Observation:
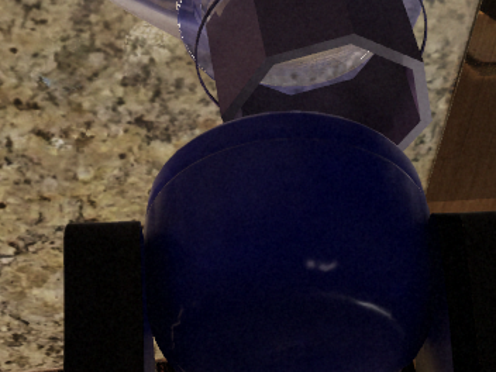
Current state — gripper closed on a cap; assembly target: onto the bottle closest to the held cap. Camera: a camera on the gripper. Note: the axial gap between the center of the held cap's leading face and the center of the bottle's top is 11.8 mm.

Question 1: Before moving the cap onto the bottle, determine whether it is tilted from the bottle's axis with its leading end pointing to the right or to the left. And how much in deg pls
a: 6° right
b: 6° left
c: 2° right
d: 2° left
a
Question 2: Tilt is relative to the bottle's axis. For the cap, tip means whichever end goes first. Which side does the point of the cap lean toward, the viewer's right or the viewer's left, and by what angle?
The viewer's right, 6°
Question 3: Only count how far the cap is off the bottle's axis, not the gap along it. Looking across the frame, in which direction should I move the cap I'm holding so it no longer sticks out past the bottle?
To the right.
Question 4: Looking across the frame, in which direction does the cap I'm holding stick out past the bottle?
To the left.
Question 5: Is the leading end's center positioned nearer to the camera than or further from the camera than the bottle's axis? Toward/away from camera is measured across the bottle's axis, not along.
nearer
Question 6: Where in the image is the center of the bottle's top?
(329, 119)
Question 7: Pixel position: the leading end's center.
(285, 199)
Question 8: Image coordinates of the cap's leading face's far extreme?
(305, 274)
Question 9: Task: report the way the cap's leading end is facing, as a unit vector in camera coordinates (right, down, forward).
[-0.06, -0.81, 0.58]
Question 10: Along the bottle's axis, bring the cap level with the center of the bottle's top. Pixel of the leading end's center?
(270, 125)
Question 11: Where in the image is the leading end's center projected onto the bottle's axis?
(347, 191)
